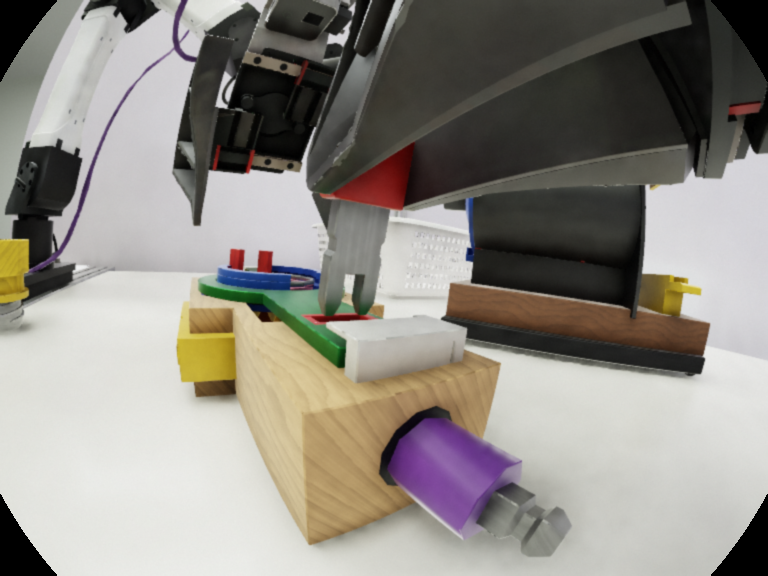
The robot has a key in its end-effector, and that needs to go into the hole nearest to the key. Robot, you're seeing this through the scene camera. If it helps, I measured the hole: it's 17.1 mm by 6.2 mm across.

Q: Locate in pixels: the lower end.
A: [344, 314]
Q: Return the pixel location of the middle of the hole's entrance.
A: [341, 318]
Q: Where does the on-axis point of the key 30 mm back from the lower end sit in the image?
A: [361, 208]
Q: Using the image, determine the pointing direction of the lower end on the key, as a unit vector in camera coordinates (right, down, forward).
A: [-0.17, 0.96, 0.21]
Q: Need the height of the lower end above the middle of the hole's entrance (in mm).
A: 2.5 mm
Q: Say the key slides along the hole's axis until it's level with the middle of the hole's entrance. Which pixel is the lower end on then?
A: [343, 323]
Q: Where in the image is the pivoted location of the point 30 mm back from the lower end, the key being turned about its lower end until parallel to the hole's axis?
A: [354, 208]
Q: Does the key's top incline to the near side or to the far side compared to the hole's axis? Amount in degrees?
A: near side, 6 deg
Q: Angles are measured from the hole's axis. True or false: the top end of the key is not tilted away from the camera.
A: True
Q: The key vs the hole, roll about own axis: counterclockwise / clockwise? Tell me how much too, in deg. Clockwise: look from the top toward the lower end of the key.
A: 0 deg
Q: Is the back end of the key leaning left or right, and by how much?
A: Right, 4°
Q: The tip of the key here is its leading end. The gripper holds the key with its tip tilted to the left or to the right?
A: The tip is tilted to the left.
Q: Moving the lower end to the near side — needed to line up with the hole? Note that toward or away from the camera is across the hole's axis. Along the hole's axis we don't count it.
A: no
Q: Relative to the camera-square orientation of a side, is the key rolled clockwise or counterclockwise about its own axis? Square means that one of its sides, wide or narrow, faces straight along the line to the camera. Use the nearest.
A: counterclockwise
